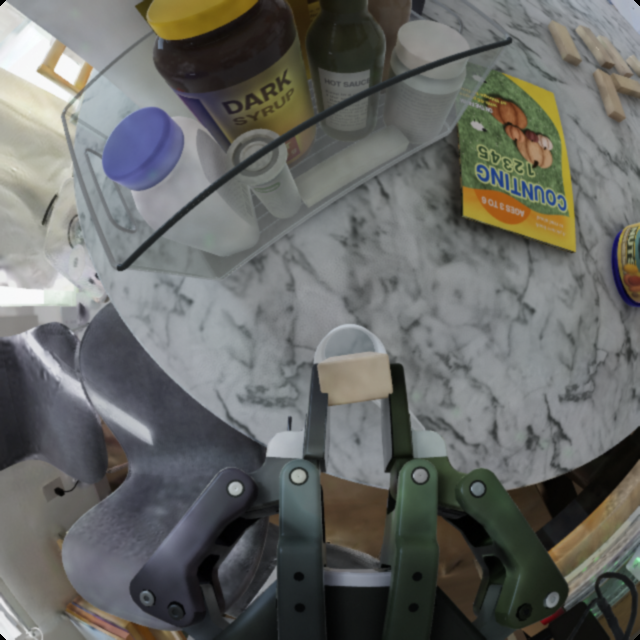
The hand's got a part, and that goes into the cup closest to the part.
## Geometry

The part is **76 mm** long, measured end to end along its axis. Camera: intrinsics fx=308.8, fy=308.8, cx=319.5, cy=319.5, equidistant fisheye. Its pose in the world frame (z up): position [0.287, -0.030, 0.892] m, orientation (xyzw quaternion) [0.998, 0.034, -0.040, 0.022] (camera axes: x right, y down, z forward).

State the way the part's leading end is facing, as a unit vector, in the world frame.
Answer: [0.01, -0.13, -0.99]
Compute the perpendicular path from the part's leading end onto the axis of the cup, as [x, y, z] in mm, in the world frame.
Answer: [-0.1, -0.4, 0.0]
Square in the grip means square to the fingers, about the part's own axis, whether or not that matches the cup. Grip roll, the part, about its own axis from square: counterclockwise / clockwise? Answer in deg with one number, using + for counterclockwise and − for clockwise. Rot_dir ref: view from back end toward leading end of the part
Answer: 9
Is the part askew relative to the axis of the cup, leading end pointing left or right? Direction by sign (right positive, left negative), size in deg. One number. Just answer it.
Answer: 0
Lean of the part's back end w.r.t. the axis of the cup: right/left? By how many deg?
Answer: 0 degrees
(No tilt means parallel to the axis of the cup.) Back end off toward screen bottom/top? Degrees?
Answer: Toward screen top, 8°
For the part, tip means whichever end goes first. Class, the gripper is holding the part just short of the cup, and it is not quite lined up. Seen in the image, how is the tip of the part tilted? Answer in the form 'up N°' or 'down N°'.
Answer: down 8°
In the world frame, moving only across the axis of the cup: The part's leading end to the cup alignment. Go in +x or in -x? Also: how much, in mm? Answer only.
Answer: 0 mm
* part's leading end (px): (351, 367)
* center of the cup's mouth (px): (350, 363)
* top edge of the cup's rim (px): (351, 328)
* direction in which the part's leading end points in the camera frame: [0.08, 0.09, 0.99]
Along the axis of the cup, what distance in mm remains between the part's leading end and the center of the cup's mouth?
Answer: Unclear when looking along the axis: about 0 to 16 mm. A side view would settle it.
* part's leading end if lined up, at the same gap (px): (351, 367)
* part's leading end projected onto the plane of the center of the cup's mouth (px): (351, 363)
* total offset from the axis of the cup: 0 mm
